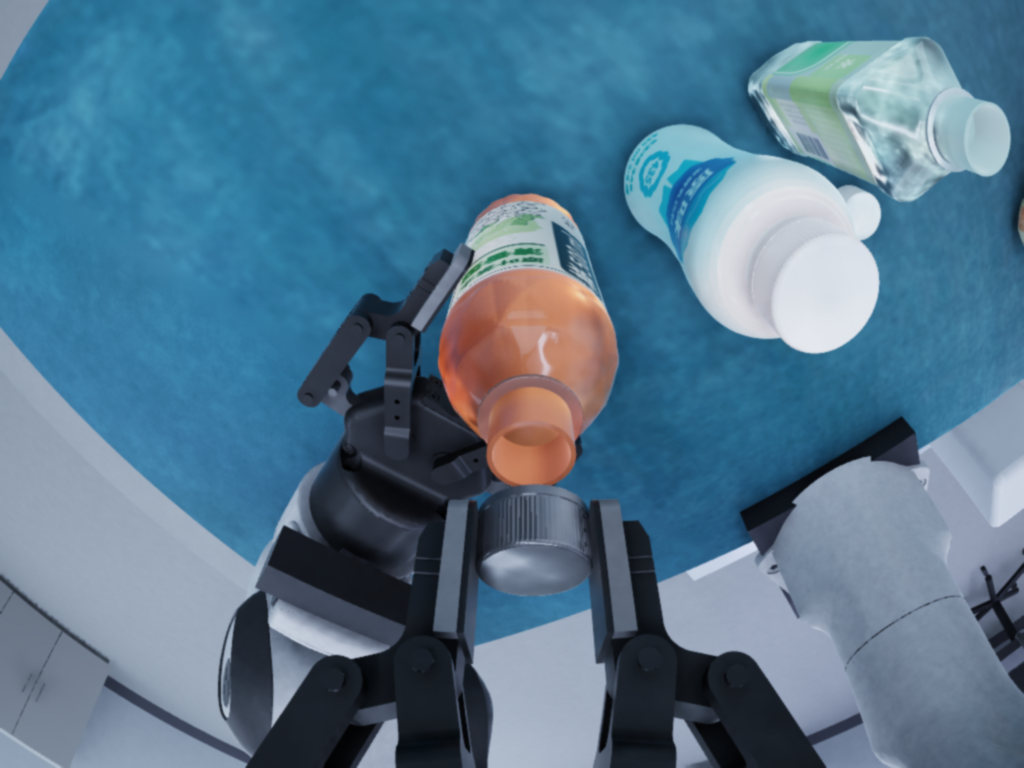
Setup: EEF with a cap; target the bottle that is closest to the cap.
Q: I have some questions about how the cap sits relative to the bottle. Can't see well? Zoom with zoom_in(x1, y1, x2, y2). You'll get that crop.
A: zoom_in(450, 410, 670, 630)
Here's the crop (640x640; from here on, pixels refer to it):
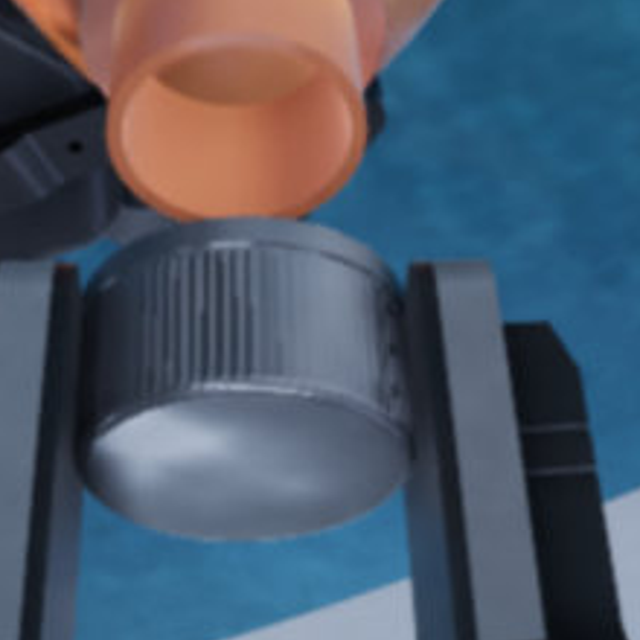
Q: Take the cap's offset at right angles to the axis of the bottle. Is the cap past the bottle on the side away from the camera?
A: Yes
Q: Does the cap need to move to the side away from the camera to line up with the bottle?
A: No
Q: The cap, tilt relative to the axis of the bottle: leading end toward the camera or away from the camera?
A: toward
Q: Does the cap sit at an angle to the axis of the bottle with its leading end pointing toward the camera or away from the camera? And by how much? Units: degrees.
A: toward, 9°
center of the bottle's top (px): (237, 136)
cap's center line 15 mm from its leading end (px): (244, 453)
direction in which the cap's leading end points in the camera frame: [0.01, -0.66, 0.75]
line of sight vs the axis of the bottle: 40°
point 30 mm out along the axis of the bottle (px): (244, 374)
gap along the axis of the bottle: 14 mm
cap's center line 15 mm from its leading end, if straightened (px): (246, 438)
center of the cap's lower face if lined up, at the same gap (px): (240, 241)
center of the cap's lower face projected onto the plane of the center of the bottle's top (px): (239, 206)
